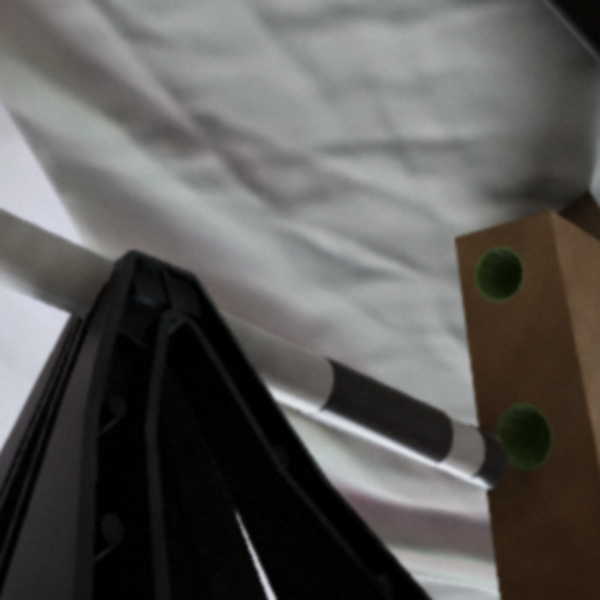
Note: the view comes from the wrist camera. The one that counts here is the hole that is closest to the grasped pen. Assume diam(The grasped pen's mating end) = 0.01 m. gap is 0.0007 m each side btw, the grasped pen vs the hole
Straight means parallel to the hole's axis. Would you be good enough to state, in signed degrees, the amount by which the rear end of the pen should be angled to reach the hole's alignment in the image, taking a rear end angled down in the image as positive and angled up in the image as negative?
+6°
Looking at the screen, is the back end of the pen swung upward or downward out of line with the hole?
upward
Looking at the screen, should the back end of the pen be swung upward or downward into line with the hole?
downward
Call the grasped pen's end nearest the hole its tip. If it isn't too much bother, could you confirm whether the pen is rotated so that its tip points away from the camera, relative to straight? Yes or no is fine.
No
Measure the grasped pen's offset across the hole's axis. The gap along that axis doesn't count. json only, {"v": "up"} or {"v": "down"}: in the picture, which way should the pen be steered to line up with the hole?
{"v": "up"}
